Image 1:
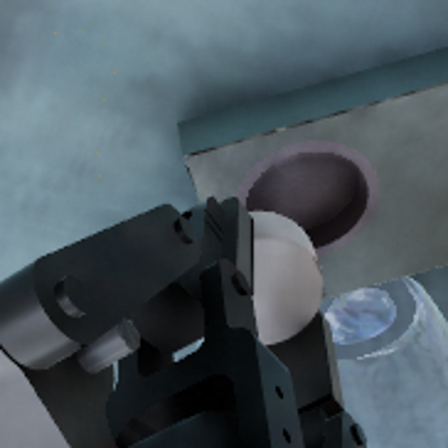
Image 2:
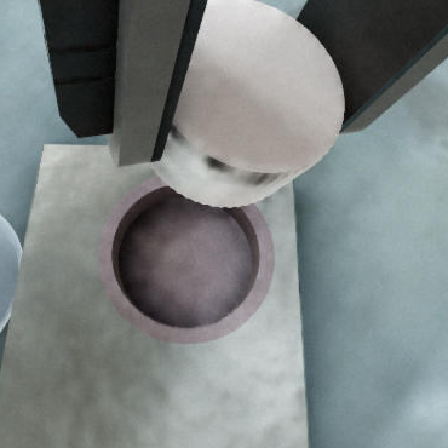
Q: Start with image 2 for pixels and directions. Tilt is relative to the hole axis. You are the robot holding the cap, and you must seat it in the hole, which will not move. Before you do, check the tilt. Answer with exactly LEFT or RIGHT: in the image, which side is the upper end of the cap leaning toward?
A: RIGHT
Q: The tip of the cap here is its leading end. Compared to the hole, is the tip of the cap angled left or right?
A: Left.
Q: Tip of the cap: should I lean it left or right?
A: Right.
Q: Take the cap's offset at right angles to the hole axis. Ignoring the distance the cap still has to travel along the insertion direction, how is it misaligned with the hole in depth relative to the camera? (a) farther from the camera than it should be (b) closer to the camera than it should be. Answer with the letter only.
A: a
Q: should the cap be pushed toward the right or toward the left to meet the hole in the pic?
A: toward the left
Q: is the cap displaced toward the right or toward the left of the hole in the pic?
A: toward the right
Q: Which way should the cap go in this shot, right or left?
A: It should go left.
